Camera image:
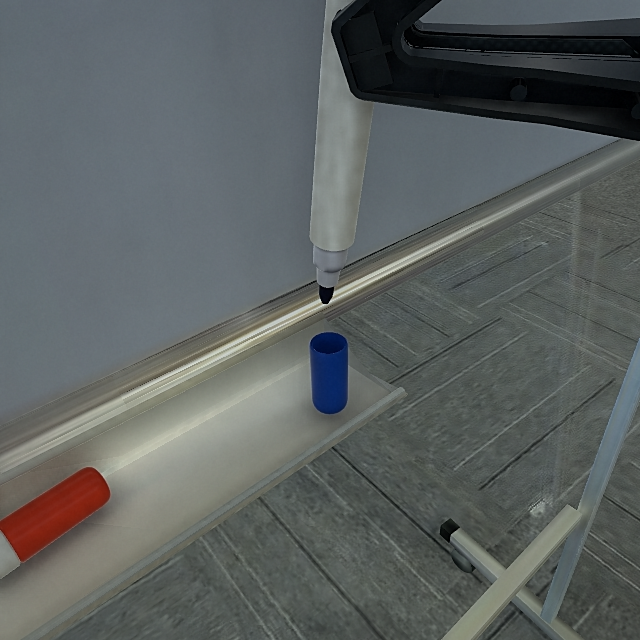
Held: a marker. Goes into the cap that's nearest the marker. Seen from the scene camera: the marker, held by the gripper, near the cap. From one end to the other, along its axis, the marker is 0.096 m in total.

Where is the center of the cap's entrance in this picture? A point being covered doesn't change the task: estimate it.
(328, 343)
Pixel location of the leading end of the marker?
(325, 303)
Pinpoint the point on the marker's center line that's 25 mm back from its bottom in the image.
(333, 221)
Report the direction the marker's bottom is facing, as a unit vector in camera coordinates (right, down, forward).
[-0.08, 0.75, 0.66]
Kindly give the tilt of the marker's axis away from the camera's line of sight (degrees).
50
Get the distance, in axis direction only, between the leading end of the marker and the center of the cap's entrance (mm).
11.9
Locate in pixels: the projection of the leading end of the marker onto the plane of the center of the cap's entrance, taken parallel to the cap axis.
(325, 339)
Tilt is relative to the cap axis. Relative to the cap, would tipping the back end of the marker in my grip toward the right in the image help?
No
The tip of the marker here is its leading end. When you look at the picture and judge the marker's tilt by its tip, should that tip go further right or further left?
The tip should go further right.
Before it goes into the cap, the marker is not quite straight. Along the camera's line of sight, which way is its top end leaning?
Toward the camera
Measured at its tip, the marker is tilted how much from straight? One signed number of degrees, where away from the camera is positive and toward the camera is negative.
+6°
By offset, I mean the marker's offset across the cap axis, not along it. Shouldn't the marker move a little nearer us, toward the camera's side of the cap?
Yes
